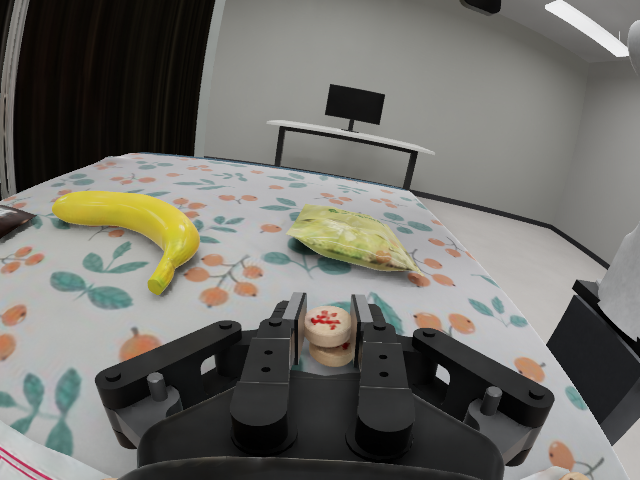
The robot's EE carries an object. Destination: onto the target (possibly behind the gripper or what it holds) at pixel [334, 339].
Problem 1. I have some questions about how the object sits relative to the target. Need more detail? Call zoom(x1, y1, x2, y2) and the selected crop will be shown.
zoom(280, 270, 380, 370)
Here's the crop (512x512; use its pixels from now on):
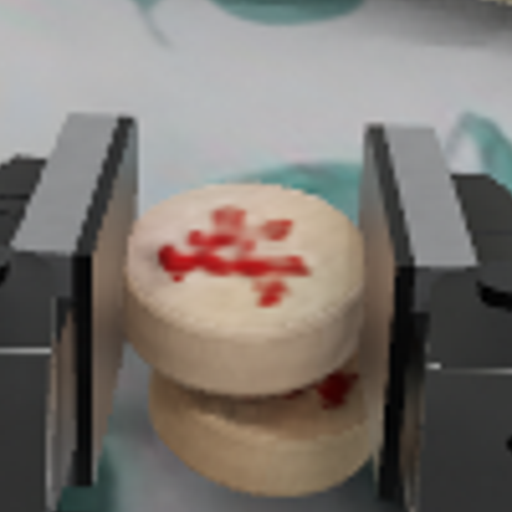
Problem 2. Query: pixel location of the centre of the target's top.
(277, 355)
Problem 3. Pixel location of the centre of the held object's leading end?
(243, 321)
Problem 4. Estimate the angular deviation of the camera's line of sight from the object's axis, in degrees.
50.1°
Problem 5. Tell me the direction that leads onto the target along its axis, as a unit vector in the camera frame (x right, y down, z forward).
[-0.16, 0.91, 0.39]
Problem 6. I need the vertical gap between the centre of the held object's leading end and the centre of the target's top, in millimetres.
4.1 mm
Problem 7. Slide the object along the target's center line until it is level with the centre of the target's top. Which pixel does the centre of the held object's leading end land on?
(236, 351)
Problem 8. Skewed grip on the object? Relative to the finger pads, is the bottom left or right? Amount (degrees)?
right, 0.2°
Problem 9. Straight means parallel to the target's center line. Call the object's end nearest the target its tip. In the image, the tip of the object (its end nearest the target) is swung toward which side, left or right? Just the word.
right
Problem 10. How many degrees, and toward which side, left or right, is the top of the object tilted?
8.5 degrees, left
